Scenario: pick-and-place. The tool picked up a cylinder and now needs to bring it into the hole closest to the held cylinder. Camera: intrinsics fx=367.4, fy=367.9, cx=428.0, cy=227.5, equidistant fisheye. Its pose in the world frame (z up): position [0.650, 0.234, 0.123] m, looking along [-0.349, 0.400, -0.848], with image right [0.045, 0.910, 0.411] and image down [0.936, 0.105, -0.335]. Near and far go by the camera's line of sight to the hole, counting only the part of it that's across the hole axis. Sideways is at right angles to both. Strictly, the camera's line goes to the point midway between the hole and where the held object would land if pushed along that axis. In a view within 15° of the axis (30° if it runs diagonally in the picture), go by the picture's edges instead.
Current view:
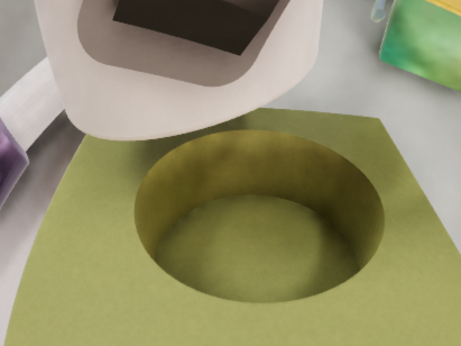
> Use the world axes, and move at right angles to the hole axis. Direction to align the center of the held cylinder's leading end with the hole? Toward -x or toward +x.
+x
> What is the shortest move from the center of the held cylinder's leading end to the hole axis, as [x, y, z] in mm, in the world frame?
[10.0, 20.0, 5.0]
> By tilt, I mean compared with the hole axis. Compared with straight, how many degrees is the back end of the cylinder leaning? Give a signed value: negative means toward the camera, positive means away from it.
-7°
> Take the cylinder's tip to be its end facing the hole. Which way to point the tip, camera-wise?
Toward the camera.
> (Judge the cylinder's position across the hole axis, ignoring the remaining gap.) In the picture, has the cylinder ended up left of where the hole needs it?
Yes
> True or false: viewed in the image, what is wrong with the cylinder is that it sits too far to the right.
False
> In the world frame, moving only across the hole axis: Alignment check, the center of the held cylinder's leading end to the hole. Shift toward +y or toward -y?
+y
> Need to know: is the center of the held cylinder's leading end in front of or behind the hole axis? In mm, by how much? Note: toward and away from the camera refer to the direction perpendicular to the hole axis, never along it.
15.1 mm behind
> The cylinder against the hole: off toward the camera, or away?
away
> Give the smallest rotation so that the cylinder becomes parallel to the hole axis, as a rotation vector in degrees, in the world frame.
[-8, -9, -4]
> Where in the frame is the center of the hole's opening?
(261, 194)
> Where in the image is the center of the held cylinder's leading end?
(189, 59)
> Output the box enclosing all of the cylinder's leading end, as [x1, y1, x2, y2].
[67, 14, 317, 144]
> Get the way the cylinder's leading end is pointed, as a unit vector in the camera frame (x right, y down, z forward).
[-0.24, 0.62, 0.75]
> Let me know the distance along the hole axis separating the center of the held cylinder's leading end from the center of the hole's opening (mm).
23.0
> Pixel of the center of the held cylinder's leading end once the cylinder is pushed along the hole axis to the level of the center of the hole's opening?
(186, 154)
